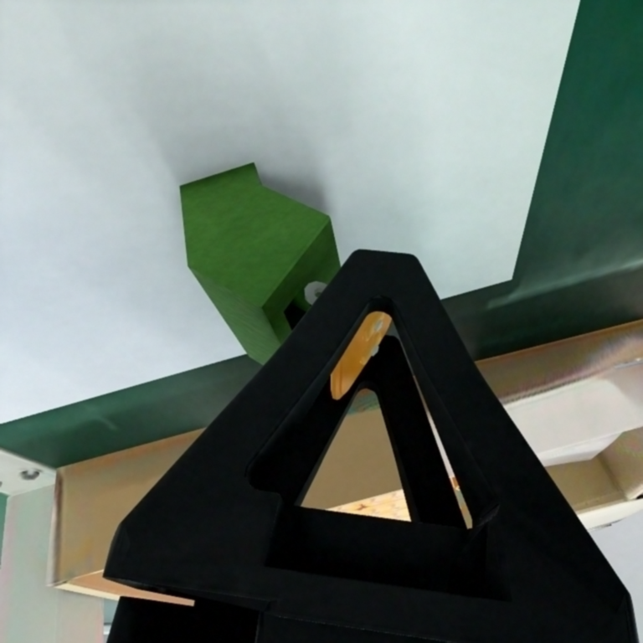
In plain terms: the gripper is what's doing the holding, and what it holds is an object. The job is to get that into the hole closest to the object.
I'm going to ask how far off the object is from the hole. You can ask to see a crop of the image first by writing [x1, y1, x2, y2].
[240, 180, 430, 370]
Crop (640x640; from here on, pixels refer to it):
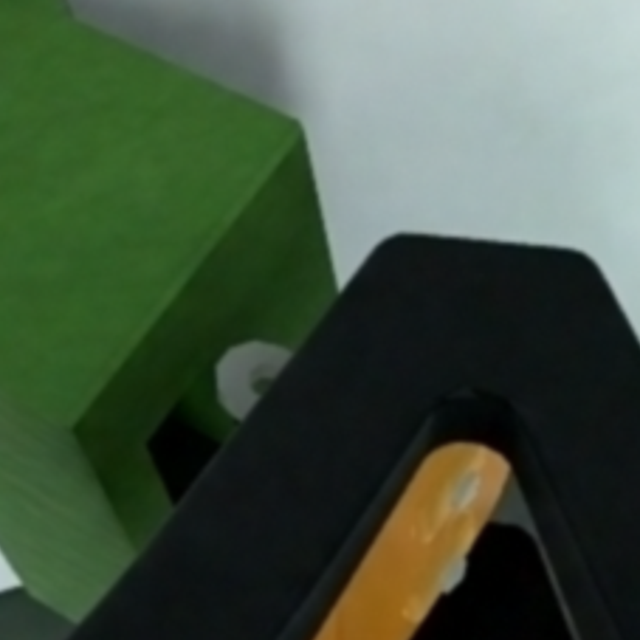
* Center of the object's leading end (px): (226, 410)
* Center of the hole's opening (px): (199, 451)
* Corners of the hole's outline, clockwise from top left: (211, 356), (247, 457), (187, 538), (145, 443)
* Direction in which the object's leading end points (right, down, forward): [-0.84, -0.45, 0.30]
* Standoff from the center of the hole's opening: 0.0048 m
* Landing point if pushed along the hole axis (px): (176, 383)
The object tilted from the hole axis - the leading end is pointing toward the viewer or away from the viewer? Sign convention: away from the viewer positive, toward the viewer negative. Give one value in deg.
-4.4
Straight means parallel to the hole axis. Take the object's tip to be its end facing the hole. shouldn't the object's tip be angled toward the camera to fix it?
no
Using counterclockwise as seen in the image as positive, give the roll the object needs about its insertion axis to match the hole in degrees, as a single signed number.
7.6
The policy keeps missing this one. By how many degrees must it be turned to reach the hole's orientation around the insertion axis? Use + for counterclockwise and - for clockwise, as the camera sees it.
7.6°
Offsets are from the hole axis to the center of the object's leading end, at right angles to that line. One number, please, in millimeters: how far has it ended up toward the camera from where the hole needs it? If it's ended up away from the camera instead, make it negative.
+9.9 mm
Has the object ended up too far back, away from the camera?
No
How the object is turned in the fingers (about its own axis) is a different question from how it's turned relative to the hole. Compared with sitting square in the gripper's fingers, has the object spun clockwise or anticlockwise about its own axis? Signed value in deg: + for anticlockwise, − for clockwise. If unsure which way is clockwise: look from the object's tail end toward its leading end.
0.6
